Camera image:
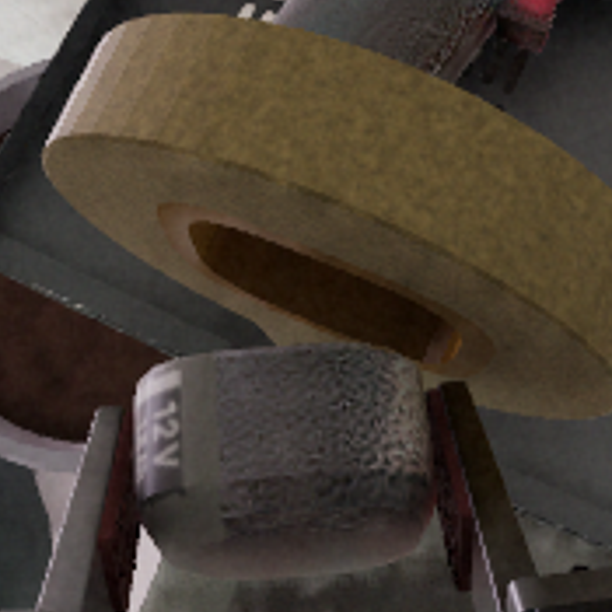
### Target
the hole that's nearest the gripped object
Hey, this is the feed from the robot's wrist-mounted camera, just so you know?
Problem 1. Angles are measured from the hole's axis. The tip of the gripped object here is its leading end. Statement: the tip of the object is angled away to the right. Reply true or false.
false

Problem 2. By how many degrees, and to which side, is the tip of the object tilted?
25° to the left

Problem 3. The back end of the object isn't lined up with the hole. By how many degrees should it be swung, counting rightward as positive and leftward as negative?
-25°

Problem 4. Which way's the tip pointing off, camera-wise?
Away from the camera.

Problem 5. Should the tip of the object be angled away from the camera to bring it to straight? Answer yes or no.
no

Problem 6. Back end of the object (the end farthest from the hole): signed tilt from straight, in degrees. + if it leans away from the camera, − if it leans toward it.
-19°
